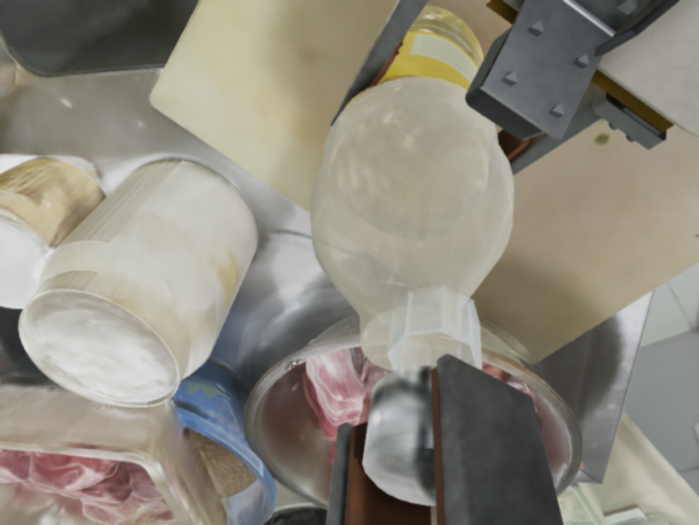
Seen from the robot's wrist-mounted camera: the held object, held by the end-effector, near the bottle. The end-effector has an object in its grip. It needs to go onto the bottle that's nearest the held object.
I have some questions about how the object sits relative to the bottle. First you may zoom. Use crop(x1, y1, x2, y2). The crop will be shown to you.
crop(290, 270, 540, 520)
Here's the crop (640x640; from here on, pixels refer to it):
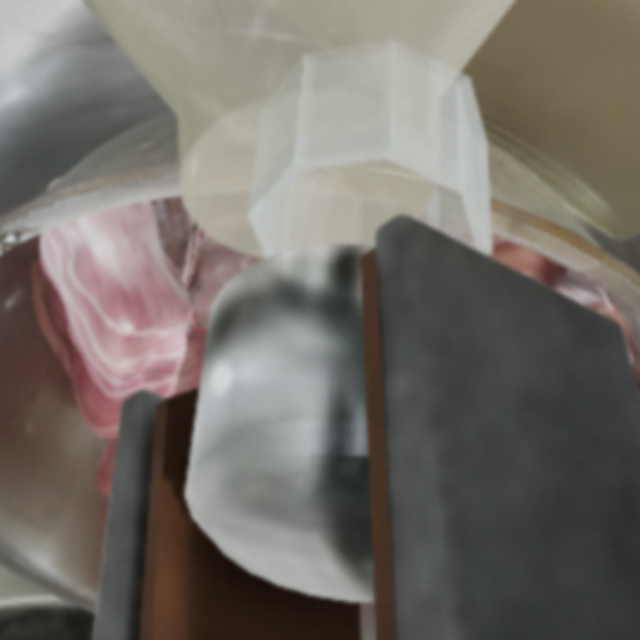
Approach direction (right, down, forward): [0.15, -0.60, 0.78]
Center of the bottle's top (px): (370, 234)
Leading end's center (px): (360, 340)
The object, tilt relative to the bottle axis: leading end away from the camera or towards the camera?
Towards
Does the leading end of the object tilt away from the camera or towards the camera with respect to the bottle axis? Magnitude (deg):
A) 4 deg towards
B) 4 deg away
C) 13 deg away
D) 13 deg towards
A
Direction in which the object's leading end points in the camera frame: [0.14, -0.66, 0.73]
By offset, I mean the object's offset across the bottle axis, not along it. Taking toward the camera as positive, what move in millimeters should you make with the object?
4.1 mm
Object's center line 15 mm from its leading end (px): (354, 481)
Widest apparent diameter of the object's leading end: 312 px
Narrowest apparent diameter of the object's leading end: 178 px
